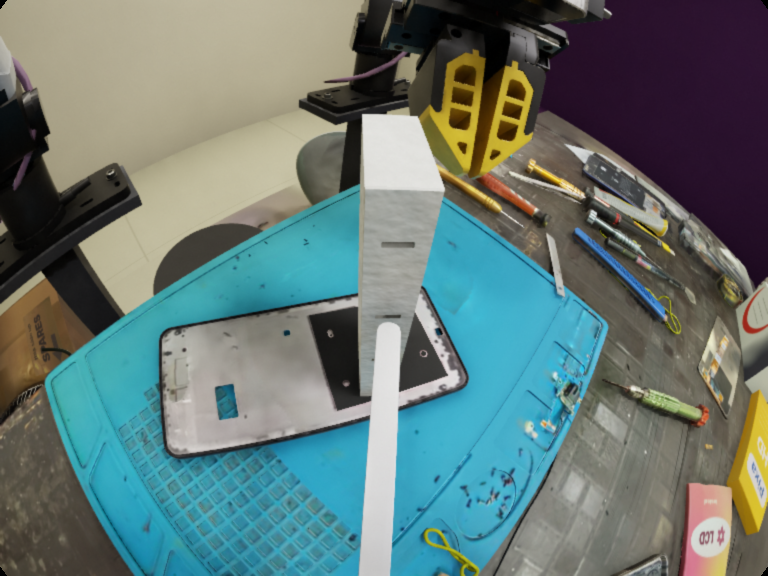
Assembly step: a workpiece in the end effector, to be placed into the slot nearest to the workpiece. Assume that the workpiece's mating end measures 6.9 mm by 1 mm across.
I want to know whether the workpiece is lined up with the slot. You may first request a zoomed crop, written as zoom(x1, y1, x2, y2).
zoom(290, 270, 450, 430)
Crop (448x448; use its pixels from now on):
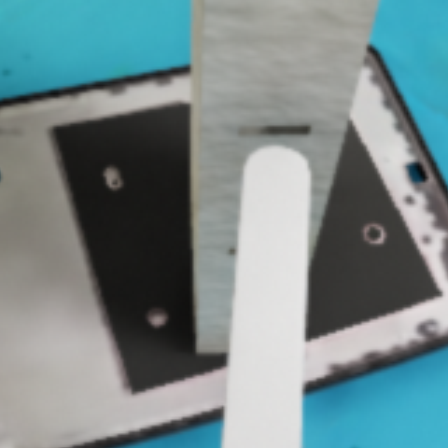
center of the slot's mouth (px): (274, 130)
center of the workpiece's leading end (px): (277, 147)
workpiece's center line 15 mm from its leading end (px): (270, 284)
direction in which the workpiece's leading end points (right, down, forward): [0.05, -0.81, 0.58]
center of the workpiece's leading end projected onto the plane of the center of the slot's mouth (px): (274, 111)
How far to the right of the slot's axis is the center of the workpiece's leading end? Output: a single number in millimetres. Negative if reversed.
0.2
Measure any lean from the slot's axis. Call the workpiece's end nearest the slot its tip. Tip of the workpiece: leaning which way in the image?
Right
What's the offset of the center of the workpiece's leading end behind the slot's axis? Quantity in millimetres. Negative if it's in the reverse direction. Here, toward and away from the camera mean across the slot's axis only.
-3.8
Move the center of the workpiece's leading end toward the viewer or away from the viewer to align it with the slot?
away
